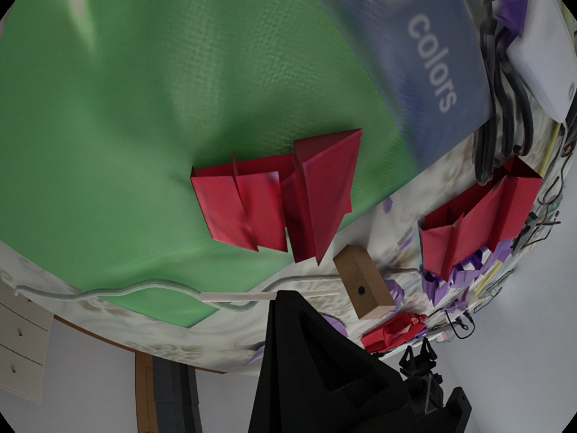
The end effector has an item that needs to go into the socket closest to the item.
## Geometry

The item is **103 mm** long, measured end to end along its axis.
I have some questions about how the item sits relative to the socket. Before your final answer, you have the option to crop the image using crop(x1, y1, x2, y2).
crop(280, 250, 380, 350)
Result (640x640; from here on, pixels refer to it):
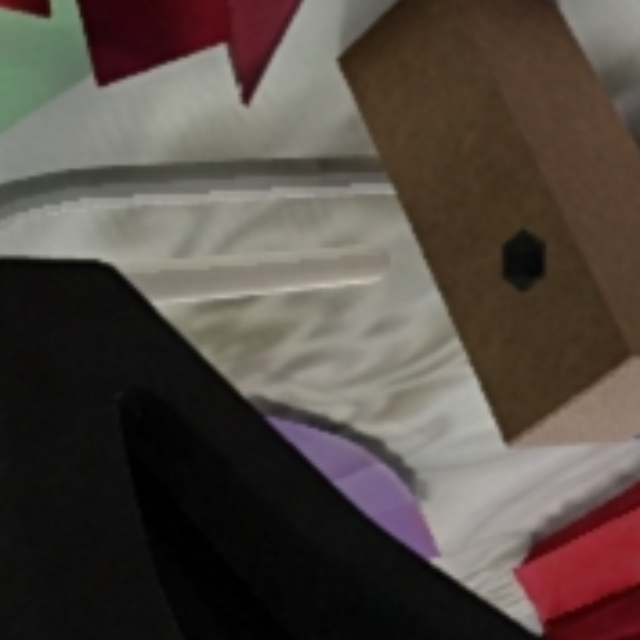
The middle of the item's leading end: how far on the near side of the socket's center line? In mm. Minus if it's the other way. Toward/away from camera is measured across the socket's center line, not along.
-9
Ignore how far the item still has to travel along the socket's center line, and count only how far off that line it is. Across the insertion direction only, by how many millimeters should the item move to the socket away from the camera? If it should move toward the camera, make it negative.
-9 mm
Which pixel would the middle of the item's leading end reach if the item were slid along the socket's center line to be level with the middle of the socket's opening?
(458, 270)
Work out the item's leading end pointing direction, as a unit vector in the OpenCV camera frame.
[0.71, 0.19, 0.68]
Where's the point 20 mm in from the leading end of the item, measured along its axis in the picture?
(271, 272)
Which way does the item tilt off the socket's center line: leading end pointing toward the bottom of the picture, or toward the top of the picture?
Up
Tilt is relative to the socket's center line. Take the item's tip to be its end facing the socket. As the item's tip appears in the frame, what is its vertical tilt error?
Tip tilted up
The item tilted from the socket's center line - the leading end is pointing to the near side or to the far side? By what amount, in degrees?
10° to the far side
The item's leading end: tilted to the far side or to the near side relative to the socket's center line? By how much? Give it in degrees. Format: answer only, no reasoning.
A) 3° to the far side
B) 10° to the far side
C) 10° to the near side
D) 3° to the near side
B
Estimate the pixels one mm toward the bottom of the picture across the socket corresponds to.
8.6
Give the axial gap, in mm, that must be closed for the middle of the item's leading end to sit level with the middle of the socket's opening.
14 mm
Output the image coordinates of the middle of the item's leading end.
(378, 262)
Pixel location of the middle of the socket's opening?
(523, 260)
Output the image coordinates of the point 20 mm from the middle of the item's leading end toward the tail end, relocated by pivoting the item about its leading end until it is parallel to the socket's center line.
(249, 247)
